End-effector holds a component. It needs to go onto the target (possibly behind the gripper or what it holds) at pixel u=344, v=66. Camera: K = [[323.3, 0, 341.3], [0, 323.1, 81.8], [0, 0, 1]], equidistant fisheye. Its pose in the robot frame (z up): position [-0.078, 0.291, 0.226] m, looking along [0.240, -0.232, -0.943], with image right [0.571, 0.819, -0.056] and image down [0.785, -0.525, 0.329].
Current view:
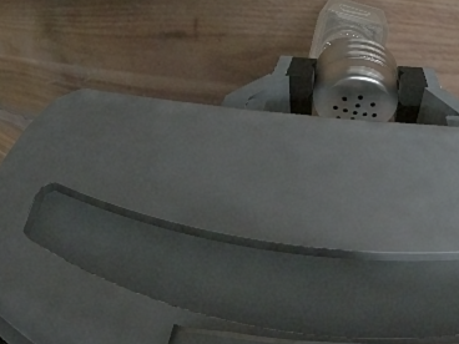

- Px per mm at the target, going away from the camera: 2.2
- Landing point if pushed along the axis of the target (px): (356, 65)
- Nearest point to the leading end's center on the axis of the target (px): (343, 72)
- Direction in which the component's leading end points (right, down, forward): [0.06, -0.66, 0.75]
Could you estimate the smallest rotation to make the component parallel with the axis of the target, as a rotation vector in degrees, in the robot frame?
[-13, -18, 0]
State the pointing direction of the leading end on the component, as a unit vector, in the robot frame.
[-0.30, 0.22, -0.93]
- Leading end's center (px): (356, 71)
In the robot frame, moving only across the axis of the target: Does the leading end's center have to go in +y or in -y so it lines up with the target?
-y
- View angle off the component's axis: 39°
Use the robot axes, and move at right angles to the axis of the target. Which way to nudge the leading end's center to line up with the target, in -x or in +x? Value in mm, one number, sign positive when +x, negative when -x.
-2.7
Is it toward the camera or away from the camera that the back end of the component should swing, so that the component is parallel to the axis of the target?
Toward
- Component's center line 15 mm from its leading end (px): (355, 97)
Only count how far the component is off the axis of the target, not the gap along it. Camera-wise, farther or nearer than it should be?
Nearer
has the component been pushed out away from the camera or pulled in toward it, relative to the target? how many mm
pulled in toward the camera, 1.0 mm
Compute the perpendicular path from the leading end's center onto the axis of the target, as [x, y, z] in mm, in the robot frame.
[-2.7, -4.7, 0.0]
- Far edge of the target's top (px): (340, 98)
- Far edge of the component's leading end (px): (352, 100)
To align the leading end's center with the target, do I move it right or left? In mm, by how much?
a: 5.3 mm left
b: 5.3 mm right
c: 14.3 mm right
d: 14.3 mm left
a
